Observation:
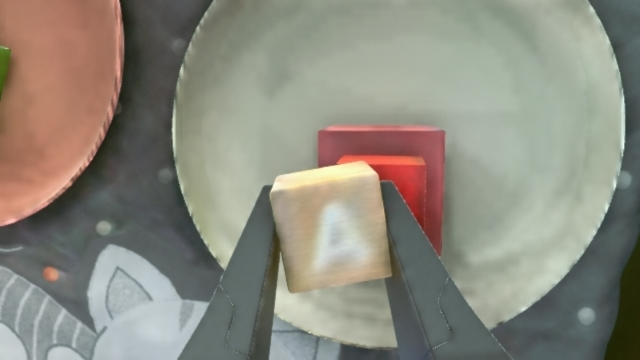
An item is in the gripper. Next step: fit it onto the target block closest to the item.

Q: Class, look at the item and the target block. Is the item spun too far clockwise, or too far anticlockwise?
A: anticlockwise
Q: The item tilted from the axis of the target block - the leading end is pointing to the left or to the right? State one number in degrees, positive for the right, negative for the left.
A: -10
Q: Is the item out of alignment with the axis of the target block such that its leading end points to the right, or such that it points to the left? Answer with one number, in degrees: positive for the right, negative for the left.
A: -10
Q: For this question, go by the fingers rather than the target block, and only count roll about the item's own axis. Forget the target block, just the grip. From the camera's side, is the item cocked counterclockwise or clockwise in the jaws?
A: counterclockwise
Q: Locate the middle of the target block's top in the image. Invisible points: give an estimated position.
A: [379, 208]
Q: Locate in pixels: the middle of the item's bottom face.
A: [328, 211]
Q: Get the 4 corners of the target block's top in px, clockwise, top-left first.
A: [334, 163], [426, 164], [424, 253], [335, 250]
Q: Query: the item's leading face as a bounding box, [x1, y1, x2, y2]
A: [275, 159, 379, 261]
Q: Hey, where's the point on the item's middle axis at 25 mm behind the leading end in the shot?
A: [332, 231]
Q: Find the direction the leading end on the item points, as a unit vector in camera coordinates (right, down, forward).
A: [-0.03, -0.15, 0.99]
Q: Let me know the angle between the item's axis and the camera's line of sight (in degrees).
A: 13 degrees
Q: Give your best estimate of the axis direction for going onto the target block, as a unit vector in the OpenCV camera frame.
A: [0.14, -0.16, 0.98]
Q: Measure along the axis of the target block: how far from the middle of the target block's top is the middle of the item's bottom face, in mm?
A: Hard to tell when looking along the axis: about 0 to 12 mm. A look from the side would help.
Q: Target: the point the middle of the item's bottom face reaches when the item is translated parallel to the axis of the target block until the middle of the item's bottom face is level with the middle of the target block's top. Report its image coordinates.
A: [330, 206]
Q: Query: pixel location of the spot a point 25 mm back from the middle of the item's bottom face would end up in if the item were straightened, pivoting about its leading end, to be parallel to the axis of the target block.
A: [316, 231]
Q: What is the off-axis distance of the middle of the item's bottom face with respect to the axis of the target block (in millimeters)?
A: 16 mm
